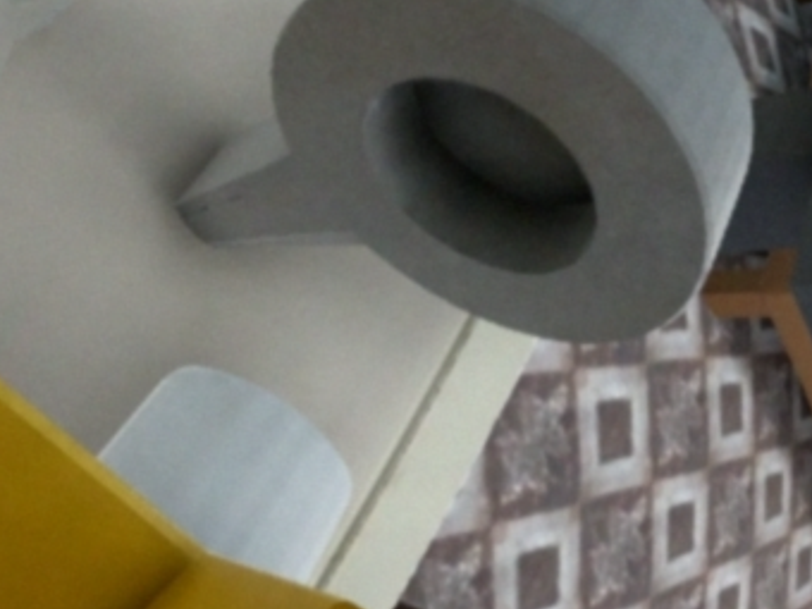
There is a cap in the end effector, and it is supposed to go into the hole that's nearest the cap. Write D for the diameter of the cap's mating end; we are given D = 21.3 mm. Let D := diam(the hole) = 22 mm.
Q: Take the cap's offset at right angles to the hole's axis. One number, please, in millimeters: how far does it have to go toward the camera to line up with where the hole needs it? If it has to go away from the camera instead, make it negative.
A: +16 mm
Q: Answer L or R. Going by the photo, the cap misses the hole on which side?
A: L
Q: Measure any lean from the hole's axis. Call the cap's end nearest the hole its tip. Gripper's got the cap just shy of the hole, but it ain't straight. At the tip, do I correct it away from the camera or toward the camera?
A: Toward
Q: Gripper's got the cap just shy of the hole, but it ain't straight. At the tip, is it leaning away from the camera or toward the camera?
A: Away
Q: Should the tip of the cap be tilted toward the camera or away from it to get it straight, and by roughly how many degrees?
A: Toward the camera, 5.3°
